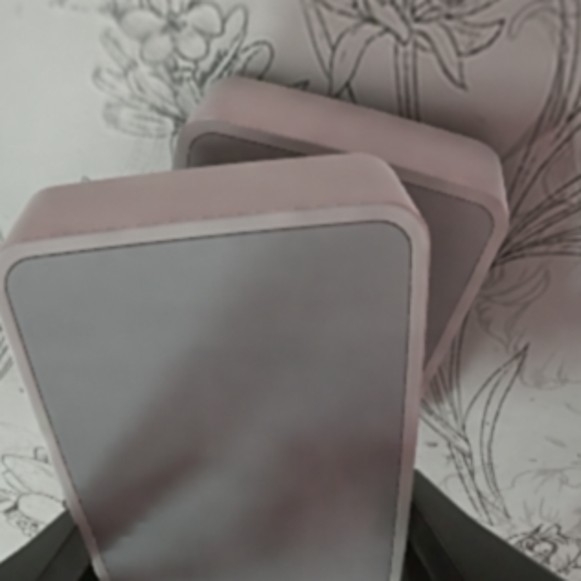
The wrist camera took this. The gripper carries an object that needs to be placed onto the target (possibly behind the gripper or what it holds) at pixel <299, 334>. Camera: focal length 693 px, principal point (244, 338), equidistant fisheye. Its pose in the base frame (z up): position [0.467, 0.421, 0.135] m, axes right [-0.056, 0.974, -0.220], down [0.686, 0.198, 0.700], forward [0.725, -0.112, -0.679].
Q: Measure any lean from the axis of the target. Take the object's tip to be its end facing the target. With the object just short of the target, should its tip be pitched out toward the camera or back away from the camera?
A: Out toward the camera
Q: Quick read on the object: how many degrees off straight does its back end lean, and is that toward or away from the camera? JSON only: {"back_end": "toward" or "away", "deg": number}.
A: {"back_end": "toward", "deg": 13}
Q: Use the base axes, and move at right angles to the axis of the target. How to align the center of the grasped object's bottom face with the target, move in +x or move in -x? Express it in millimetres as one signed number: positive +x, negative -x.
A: 4
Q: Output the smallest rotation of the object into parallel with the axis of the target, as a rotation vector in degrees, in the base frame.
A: [14, 12, 0]
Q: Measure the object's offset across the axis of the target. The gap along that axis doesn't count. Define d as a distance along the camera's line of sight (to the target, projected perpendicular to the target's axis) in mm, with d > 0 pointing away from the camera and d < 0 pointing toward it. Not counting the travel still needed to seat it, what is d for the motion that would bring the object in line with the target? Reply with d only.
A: 3
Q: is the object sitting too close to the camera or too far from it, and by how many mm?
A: too close to the camera, 3 mm
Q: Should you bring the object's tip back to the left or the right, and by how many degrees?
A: The right, 12°
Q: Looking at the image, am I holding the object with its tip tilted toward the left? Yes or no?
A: Yes
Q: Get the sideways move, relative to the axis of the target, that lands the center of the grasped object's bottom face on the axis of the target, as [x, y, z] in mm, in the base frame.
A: [3.8, 10.4, 0.0]
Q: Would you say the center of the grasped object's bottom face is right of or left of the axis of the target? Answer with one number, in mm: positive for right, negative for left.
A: -11
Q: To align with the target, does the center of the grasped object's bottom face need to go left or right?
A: right
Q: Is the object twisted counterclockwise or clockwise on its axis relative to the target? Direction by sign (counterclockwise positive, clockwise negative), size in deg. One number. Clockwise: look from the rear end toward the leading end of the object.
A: 15
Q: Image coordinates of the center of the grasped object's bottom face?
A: (232, 391)
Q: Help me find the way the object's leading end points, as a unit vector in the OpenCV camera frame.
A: [-0.03, -0.57, 0.82]
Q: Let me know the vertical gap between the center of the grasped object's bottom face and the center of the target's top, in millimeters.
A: 24 mm
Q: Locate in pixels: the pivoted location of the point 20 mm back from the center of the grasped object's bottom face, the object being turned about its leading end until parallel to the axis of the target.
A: (207, 471)
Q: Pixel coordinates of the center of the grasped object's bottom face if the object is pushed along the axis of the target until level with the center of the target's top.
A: (256, 314)
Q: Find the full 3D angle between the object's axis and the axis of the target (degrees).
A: 18°
